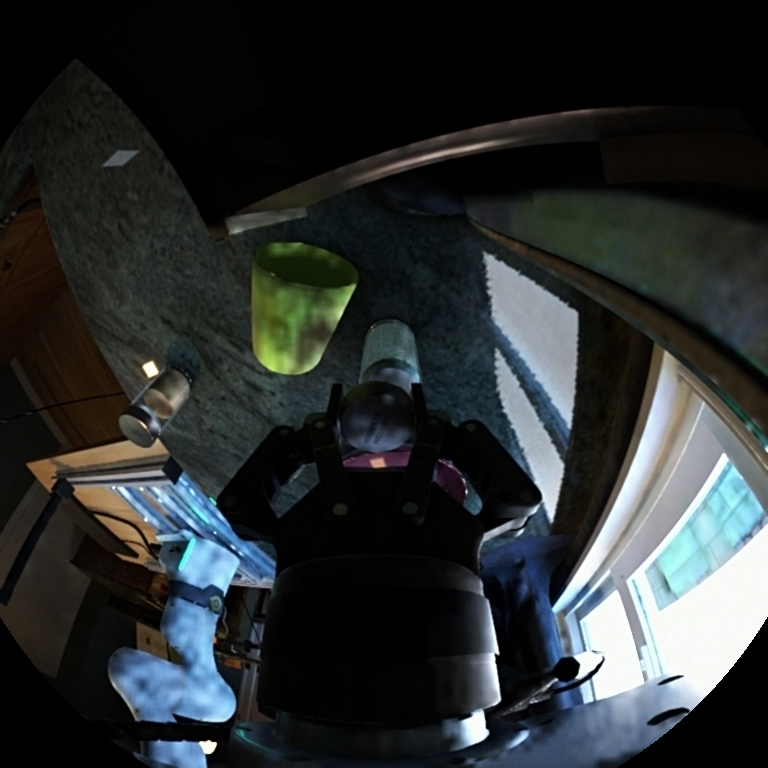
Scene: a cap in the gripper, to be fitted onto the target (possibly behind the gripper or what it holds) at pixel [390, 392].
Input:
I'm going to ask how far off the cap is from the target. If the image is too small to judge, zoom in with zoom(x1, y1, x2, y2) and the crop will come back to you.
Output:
zoom(300, 310, 440, 450)
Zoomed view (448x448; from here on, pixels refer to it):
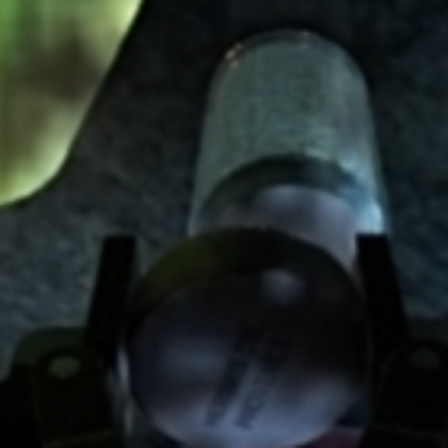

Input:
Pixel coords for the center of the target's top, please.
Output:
(289, 263)

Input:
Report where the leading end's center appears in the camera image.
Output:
(245, 322)

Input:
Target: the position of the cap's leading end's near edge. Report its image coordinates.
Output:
(246, 222)

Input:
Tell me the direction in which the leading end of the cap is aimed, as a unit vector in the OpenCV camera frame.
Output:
[-0.04, -0.55, 0.83]

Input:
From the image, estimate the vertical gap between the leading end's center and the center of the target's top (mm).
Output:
22.4 mm

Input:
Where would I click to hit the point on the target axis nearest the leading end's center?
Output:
(290, 330)

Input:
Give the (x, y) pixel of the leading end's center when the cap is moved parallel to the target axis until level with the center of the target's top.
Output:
(249, 256)
